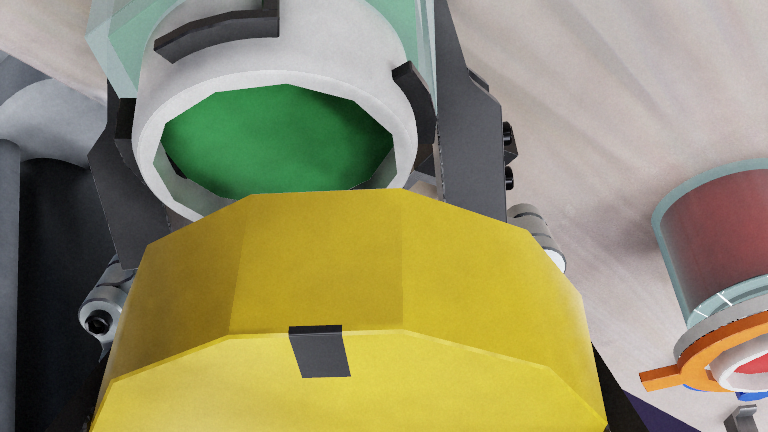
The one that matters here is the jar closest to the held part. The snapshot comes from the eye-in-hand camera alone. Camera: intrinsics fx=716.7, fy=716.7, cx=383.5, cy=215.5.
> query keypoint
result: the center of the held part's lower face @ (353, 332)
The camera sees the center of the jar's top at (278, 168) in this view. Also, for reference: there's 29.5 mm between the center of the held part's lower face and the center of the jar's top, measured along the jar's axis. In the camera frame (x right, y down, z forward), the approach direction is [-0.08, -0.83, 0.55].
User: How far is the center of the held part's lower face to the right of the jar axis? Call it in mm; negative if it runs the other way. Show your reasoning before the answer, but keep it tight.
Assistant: Leading end at (353, 332), jar at (278, 168)
Gap along the axis ≈ 29.5 mm
Pushed straight on, it lands at (343, 167)
Its miss has a component of 64.1 px to the right
Scale that way ≈ 6.17 px/mm
Offset = 64.1 / 6.17 = 10.4 mm
So: +10.4
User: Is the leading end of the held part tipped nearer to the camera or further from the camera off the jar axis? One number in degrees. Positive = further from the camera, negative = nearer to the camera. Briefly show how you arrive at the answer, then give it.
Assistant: If it were straight, the held part would be seen about 66° from end-on
It's seen about 60° from end-on
Its back end leans 66 - 60 = 6° nearer to the camera, so its leading end points further from the camera
So: +6
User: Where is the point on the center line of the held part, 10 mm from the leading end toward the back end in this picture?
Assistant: (351, 399)
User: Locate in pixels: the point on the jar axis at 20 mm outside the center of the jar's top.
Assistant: (279, 277)
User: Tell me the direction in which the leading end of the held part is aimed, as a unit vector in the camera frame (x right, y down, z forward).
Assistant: [0.00, -0.77, 0.64]
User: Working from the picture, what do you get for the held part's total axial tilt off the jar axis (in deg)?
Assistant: 8 deg
